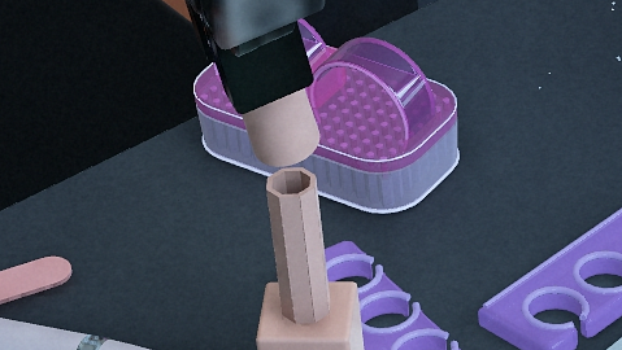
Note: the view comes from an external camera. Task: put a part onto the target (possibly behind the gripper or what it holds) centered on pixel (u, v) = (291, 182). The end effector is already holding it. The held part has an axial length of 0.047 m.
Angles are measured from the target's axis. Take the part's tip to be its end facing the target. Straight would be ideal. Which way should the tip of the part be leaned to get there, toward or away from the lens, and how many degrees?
Toward the lens, 7°
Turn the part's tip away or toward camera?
toward
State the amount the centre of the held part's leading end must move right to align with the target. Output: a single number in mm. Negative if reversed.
-0.1
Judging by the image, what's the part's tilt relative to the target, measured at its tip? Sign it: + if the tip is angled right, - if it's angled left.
8°
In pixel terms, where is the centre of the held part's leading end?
(286, 141)
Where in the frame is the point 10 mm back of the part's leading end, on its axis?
(277, 115)
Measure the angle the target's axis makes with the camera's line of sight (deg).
53 deg
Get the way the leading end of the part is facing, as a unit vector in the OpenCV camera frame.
[0.24, 0.67, 0.70]
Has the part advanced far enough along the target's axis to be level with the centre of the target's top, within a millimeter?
no
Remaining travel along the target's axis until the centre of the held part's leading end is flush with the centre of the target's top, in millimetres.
13.5 mm
